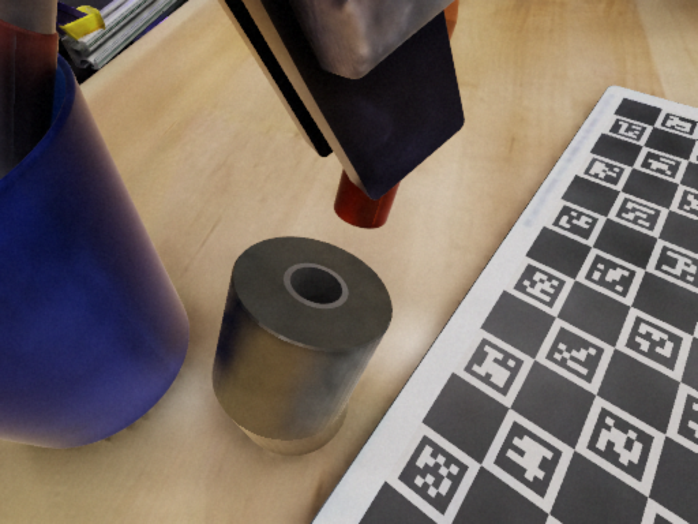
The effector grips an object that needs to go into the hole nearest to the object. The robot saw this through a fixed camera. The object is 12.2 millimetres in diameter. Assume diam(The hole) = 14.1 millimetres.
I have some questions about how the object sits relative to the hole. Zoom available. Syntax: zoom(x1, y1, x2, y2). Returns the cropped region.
zoom(230, 170, 410, 350)
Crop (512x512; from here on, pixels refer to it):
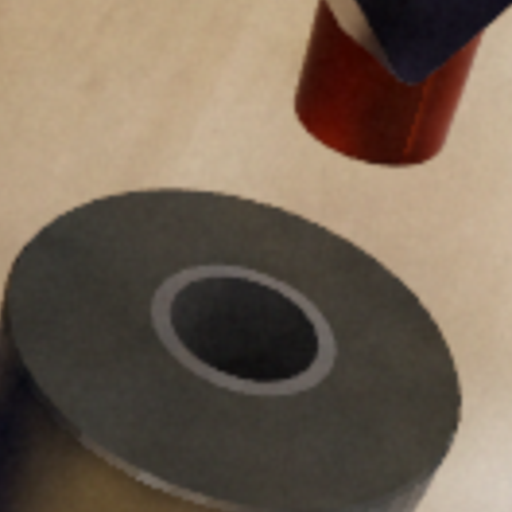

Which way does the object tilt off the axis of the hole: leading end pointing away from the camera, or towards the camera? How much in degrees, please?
away, 2°

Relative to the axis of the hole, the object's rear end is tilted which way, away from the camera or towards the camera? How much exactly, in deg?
towards, 2°

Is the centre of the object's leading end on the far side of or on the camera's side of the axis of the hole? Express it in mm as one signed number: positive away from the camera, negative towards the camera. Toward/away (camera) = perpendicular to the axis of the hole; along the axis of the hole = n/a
-3

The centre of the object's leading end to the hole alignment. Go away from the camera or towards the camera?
away

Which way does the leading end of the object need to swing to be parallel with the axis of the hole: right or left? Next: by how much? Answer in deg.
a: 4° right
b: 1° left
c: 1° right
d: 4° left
d

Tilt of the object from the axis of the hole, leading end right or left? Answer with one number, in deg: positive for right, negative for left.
4
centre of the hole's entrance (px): (245, 326)
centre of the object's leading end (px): (368, 126)
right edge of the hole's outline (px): (317, 354)
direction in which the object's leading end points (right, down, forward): [-0.24, 0.78, 0.58]

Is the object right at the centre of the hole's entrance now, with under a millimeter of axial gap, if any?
no
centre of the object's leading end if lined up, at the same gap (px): (330, 95)
